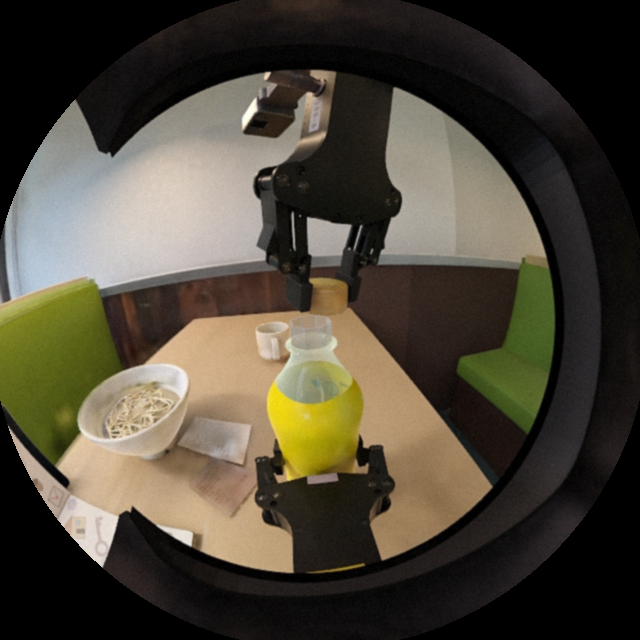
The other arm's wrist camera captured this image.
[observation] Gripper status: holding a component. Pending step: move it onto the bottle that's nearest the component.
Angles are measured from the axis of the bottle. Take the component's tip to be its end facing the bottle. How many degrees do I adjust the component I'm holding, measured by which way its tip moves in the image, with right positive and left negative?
4°

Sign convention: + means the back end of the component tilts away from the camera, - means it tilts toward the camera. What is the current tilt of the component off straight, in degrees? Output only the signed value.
-5

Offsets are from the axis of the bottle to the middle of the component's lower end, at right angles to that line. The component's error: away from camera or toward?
Away from the camera.

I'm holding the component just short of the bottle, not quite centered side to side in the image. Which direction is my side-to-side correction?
Leftward.
